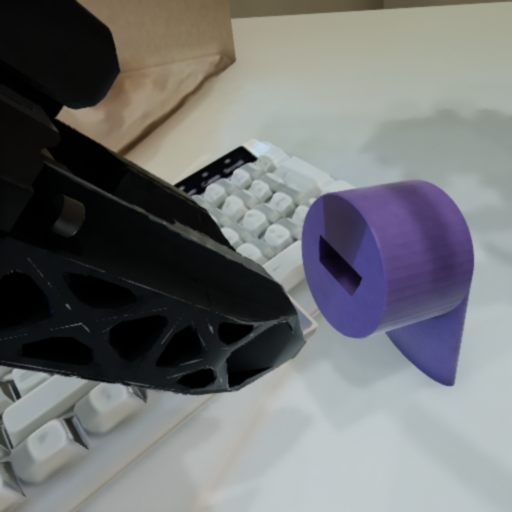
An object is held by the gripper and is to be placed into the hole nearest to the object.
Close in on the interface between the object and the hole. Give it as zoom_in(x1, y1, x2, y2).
zoom_in(210, 170, 470, 430)
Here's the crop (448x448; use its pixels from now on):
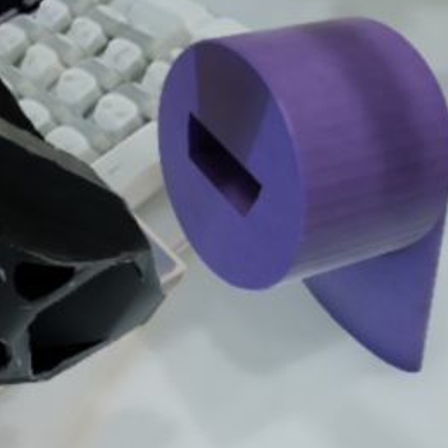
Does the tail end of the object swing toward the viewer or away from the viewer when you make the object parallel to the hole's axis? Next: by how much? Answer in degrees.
3° toward
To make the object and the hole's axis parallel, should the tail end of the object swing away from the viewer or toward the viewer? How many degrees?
3° toward
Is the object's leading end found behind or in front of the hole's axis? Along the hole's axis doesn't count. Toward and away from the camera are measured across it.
in front
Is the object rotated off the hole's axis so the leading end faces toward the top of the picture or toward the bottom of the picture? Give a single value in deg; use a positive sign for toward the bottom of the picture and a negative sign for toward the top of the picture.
-14
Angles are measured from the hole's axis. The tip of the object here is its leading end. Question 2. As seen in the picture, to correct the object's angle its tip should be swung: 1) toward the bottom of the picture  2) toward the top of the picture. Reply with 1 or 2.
1
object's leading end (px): [143, 239]
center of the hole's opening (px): [219, 166]
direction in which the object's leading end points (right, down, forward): [0.84, -0.42, 0.33]
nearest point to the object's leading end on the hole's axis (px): [106, 193]
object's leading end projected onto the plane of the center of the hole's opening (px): [263, 207]
